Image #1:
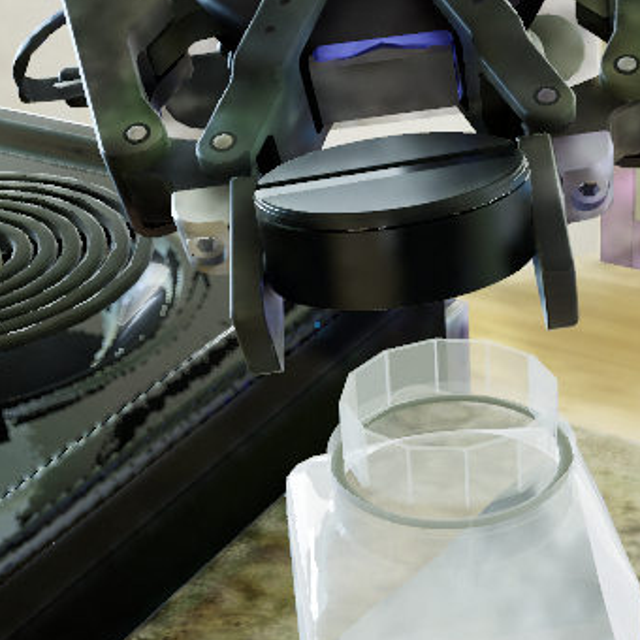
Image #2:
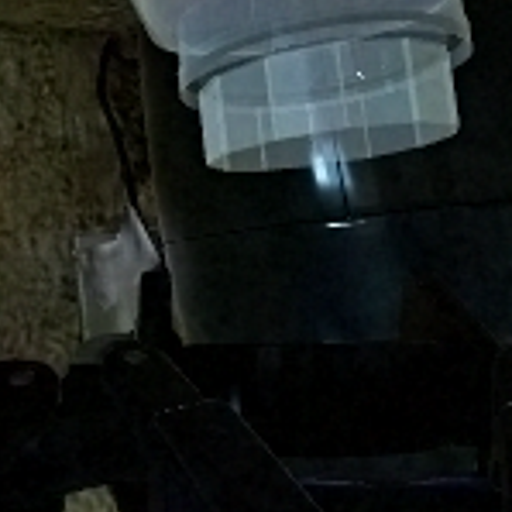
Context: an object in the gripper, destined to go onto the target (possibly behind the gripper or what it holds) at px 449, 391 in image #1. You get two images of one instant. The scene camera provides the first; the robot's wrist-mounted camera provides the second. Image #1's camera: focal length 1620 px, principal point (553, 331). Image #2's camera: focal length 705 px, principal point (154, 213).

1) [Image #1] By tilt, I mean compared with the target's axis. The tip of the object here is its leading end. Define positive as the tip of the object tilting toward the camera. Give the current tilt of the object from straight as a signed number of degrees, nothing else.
7
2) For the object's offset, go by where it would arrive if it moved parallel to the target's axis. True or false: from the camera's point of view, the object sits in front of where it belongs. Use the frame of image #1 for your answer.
True
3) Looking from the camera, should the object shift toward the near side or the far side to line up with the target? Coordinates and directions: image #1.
Far side
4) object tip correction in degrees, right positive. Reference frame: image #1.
-5
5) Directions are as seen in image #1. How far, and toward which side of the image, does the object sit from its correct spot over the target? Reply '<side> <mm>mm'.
left 8.4mm
